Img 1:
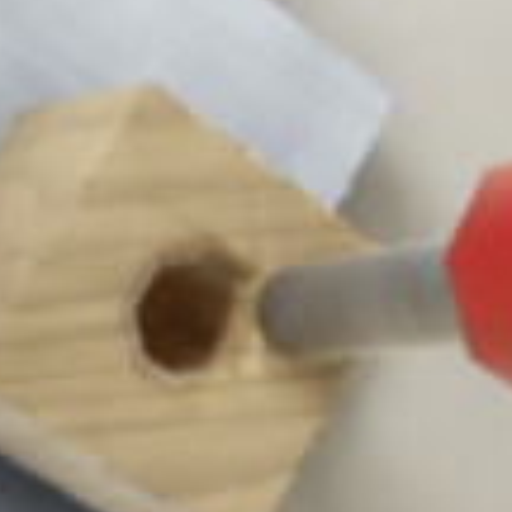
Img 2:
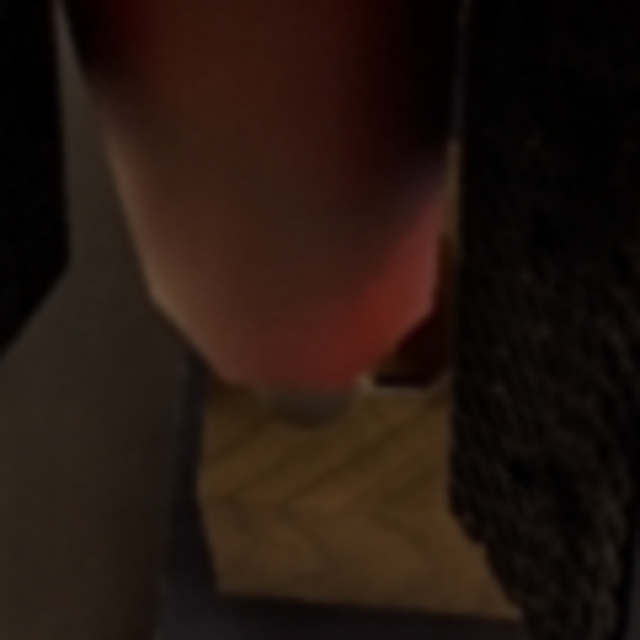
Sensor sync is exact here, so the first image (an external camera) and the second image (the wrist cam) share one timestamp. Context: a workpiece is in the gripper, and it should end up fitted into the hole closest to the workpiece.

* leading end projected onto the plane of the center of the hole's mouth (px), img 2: (306, 376)
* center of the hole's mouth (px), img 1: (199, 320)
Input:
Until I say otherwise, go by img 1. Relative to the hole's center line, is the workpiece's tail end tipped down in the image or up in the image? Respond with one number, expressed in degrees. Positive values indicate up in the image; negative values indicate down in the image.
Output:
4
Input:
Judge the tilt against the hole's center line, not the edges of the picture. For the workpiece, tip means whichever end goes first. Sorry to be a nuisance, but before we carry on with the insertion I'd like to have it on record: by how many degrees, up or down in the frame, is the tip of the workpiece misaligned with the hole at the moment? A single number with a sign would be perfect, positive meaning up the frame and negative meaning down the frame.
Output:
-4°
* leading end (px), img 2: (306, 374)
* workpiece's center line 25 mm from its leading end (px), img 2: (299, 300)
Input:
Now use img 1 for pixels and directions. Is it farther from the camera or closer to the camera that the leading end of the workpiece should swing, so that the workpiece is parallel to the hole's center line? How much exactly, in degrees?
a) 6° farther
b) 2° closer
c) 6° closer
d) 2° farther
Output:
d
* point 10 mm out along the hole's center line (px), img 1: (247, 321)
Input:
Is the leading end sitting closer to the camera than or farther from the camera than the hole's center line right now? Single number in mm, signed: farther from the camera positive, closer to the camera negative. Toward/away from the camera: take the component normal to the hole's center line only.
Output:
8.9
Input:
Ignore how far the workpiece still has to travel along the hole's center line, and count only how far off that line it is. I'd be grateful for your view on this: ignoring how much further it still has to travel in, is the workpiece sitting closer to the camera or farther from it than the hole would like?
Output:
farther
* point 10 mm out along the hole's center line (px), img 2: (405, 277)
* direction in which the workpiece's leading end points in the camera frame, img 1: [-0.50, 0.04, 0.87]
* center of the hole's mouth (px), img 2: (403, 317)
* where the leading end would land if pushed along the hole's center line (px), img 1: (292, 313)
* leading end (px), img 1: (295, 313)
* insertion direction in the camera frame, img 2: [0.05, 0.52, 0.85]
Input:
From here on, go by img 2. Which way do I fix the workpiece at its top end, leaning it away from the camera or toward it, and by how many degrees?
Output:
Away from the camera, 5°
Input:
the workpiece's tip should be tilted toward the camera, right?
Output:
yes
